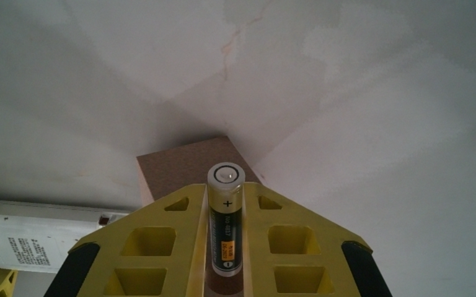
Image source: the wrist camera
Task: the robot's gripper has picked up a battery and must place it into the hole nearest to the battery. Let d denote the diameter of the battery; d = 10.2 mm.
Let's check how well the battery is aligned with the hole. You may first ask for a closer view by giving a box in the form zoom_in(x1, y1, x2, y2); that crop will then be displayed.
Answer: zoom_in(150, 127, 320, 297)
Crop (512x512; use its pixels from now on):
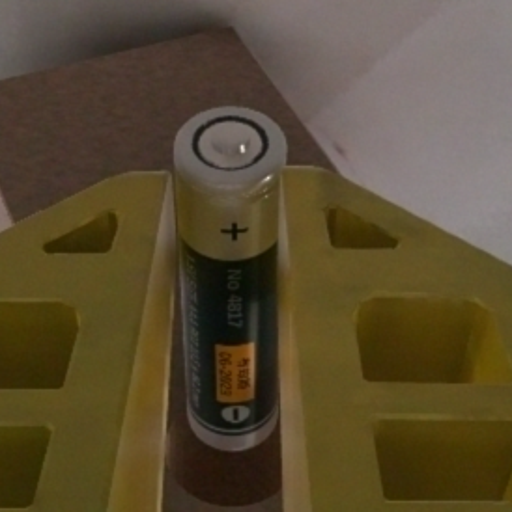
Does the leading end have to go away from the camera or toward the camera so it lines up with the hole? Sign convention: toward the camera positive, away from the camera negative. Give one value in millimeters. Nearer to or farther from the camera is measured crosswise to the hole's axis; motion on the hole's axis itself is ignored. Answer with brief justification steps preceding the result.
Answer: Leading end at (233, 414), hole at (232, 447)
Gap along the axis ≈ 8.9 mm
Pushed straight in, it lands at (231, 461)
Its miss has a component of 14.3 px toward the camera
Scale that way ≈ 7.23 px/mm
Offset = 14.3 / 7.23 = 2.0 mm
=> -2.0
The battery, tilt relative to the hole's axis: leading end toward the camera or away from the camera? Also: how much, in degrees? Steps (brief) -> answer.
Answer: If it were straight, the battery would be seen about 37° from end-on
It's seen about 33° from end-on
Its tail end leans 37 - 33 = 4° toward the camera, so its leading end points away from the camera
=> away, 4 degrees
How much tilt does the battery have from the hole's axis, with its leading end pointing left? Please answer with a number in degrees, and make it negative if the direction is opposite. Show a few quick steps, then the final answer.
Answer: Leading end at (233, 414)
30 mm back along its center line: (231, 240)
If it were straight, that would be at (240, 225)
The difference has a component of 8.1 px left
At about 10.23 px/mm, that's 8.1 / 10.23 = 0.8 mm
Its tail end leans asin(0.8 / 30) = 2° that way, so its leading end points right
=> -2
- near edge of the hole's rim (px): (230, 507)
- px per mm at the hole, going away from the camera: 7.2
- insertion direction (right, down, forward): [-0.04, 0.79, 0.61]
